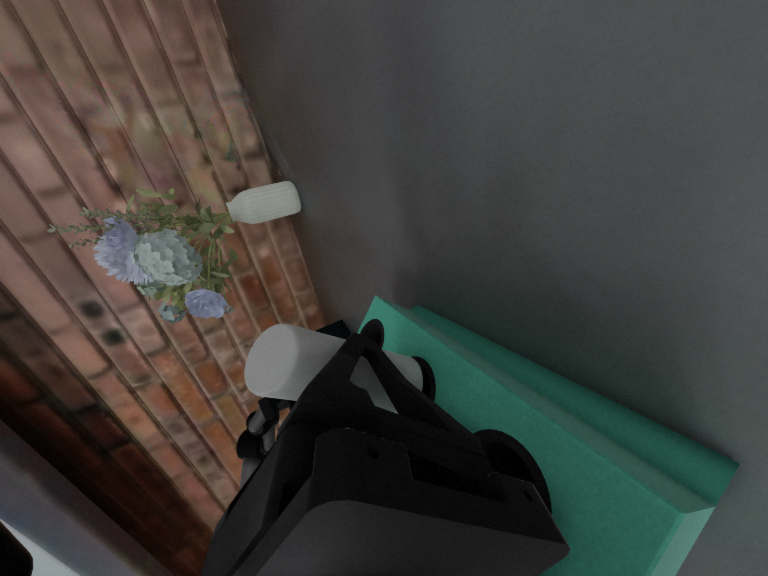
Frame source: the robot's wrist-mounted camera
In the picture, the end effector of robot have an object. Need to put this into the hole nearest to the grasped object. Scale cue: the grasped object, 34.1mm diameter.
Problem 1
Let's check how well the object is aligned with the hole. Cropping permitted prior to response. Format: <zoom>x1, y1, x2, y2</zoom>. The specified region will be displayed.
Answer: <zoom>190, 270, 450, 530</zoom>
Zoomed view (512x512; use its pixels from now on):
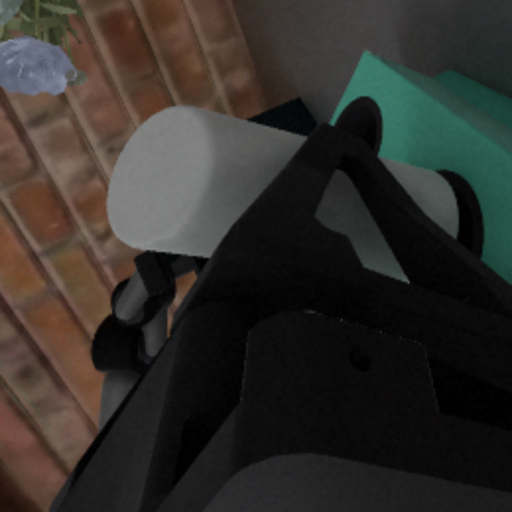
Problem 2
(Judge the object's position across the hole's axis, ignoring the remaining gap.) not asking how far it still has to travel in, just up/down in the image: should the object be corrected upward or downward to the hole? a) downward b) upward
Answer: a
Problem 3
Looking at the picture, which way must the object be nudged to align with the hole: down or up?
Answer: Down
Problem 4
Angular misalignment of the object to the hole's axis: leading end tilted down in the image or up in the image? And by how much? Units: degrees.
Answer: Up, 1 degree
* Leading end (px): [422, 225]
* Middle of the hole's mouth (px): [433, 237]
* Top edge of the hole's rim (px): [443, 182]
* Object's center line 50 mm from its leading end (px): [282, 197]
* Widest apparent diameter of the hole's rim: 116 px
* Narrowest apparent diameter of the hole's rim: 73 px
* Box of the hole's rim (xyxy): [399, 182, 473, 298]
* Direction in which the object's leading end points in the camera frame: [0.80, 0.33, 0.51]
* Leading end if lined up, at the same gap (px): [421, 235]
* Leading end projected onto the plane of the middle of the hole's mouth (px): [434, 227]
